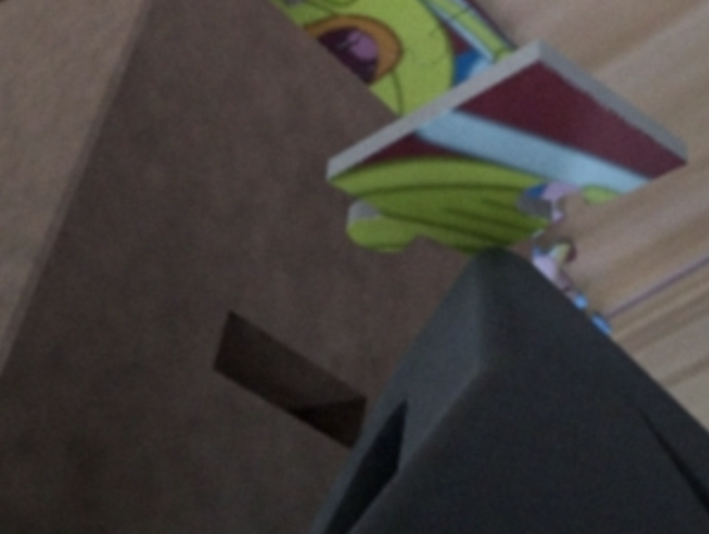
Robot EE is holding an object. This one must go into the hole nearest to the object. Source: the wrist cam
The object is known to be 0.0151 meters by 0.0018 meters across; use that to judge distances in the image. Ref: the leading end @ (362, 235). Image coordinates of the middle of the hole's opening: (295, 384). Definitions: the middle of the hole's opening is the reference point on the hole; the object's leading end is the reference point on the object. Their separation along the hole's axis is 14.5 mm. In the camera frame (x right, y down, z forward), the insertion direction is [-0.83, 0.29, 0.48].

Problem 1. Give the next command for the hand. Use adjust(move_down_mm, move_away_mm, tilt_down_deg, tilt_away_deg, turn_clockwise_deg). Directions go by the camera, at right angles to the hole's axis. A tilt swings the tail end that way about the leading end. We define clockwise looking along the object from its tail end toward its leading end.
adjust(10.3, 5.9, 9, 7, 3)
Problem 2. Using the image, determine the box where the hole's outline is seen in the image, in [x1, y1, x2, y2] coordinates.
[212, 309, 367, 453]
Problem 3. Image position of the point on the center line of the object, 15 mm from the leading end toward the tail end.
(504, 162)
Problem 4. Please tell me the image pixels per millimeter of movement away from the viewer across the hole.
8.1
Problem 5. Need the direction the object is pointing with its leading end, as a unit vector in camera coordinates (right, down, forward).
[-0.72, 0.44, 0.54]
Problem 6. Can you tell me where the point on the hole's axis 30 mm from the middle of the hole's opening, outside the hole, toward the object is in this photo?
(603, 327)
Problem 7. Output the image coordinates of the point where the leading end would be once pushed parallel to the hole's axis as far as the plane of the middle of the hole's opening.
(226, 270)
